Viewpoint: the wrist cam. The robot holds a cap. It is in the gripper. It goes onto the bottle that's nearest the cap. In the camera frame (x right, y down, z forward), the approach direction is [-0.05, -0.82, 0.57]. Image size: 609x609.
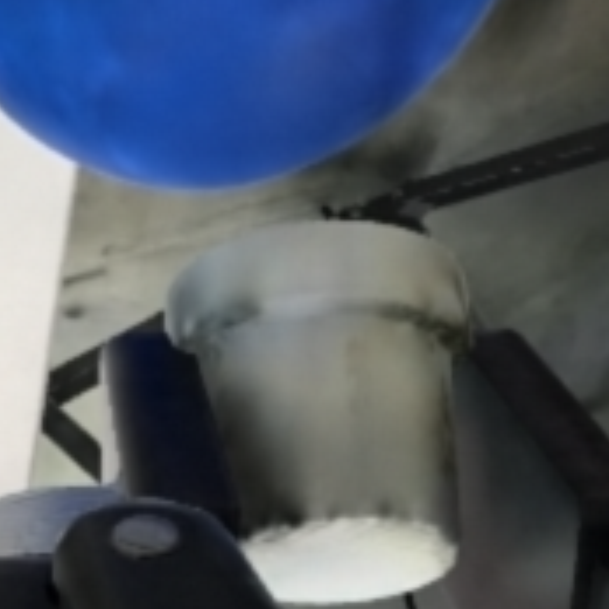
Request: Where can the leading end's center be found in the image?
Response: (312, 294)
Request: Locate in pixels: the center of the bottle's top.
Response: (281, 119)
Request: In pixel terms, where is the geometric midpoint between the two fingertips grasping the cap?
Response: (304, 437)
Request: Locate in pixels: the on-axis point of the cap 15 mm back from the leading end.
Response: (327, 453)
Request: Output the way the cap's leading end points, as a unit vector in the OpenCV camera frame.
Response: [0.01, -0.89, 0.45]
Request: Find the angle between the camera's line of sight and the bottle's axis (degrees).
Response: 49.5
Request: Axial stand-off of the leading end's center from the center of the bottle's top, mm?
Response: 16 mm
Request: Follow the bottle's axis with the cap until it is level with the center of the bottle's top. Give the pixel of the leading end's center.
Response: (282, 155)
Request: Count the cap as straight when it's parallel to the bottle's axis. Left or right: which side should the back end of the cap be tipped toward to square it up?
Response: Right
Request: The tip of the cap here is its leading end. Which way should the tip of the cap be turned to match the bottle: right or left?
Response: Left
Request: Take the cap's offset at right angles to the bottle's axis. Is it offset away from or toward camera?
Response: Away
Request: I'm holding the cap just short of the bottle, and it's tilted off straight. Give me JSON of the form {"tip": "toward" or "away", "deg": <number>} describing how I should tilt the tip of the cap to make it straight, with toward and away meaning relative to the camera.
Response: {"tip": "away", "deg": 6.4}
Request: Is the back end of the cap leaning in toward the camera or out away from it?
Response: away
